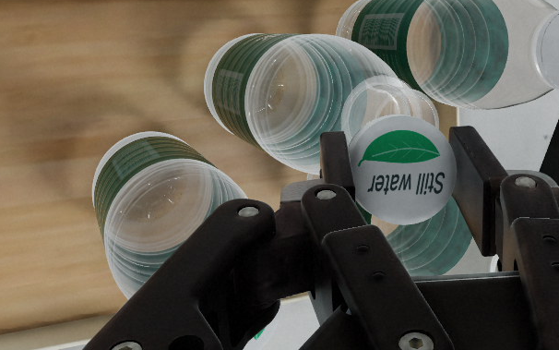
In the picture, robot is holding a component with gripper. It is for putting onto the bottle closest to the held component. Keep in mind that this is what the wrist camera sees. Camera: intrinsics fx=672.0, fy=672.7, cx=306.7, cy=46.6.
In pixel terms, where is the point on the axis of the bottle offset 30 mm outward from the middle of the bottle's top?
(458, 140)

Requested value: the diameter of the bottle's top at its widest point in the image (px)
77

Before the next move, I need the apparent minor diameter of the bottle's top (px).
66

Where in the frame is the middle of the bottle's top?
(406, 126)

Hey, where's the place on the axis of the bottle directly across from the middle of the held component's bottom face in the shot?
(424, 131)

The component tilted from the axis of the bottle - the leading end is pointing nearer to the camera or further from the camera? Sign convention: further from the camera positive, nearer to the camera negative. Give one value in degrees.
+23

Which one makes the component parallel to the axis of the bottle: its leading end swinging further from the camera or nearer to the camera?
Nearer

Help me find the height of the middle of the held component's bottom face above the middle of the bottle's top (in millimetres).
11

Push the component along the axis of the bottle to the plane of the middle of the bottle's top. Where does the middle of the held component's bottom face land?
(379, 160)

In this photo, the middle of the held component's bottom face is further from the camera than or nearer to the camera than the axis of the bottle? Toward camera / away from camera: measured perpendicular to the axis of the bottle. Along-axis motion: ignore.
Nearer

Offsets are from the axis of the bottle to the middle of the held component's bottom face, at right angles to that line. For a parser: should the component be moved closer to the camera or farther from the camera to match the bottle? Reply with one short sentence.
It should be moved farther from the camera.

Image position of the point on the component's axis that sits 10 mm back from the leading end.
(400, 168)

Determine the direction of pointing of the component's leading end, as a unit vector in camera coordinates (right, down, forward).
[0.00, 0.12, 0.99]

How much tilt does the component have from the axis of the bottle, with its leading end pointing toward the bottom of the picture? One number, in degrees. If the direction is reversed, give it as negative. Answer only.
+1
